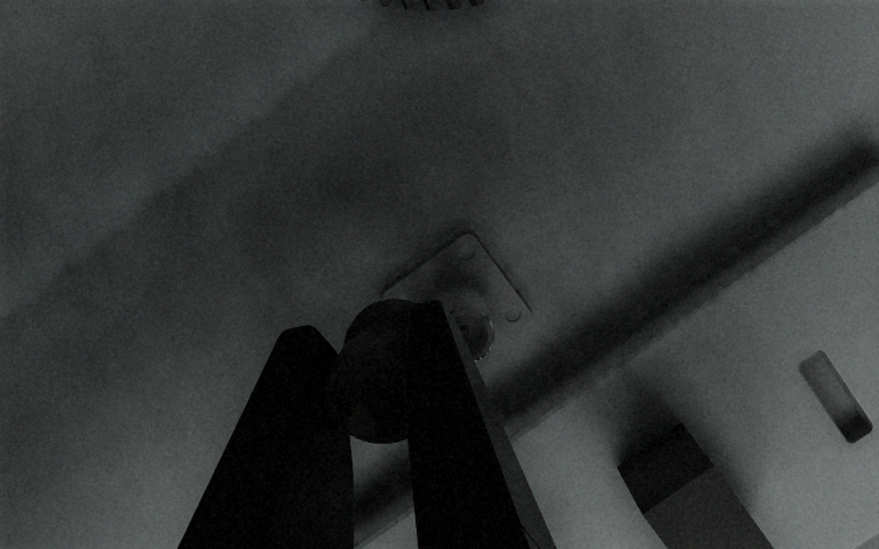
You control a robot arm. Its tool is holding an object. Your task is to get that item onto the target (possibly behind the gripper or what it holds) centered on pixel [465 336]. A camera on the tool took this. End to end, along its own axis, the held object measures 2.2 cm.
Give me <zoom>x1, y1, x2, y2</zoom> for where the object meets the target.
<zoom>230, 150, 540, 460</zoom>
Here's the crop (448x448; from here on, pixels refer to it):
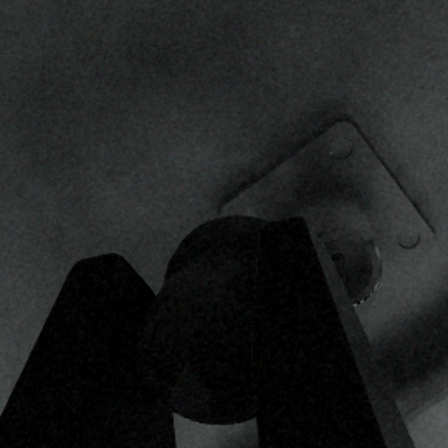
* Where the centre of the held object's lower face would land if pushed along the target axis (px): (244, 276)
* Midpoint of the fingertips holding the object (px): (198, 264)
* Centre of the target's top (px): (340, 269)
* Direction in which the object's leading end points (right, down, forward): [0.17, -0.37, 0.92]
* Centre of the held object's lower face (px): (245, 284)

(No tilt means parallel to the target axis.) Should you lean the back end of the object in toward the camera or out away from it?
toward

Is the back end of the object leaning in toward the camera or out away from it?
away

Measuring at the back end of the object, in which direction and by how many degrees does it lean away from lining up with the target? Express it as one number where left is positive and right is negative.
+14.3°

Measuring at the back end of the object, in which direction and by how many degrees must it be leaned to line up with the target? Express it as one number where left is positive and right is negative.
-14.3°
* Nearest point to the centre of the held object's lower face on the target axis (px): (342, 277)
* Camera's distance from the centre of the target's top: 14.7 cm
